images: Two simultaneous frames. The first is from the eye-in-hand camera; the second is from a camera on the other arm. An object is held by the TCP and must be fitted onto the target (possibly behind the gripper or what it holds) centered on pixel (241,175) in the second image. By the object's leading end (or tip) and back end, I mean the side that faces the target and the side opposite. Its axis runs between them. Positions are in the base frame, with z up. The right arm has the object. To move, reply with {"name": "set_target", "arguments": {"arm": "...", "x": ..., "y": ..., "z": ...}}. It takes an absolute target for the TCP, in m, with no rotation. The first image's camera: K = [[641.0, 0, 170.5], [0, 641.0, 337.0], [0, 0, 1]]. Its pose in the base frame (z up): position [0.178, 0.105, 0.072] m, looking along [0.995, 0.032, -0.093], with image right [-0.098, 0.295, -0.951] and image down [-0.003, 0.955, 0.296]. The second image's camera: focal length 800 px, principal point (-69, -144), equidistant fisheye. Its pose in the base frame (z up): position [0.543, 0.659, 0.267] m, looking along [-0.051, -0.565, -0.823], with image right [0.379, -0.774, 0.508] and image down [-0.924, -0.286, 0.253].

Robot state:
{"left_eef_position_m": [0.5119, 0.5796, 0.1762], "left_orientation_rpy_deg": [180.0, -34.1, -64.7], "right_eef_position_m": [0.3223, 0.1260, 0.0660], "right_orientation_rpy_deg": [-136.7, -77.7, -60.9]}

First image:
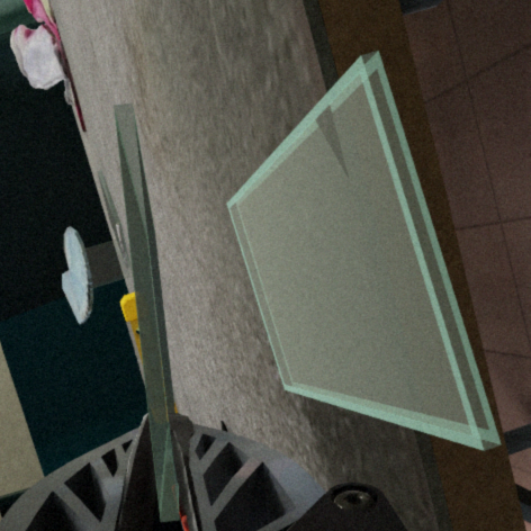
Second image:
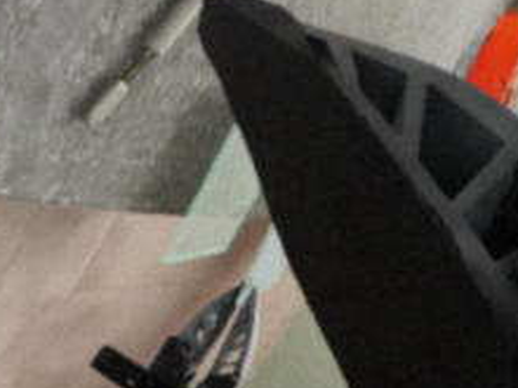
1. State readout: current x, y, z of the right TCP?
[0.3223, 0.1260, 0.0660]
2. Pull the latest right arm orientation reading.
[-136.7, -77.7, -60.9]
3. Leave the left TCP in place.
{"name": "set_target", "arguments": {"arm": "left", "x": 0.5119, "y": 0.5796, "z": 0.1762}}
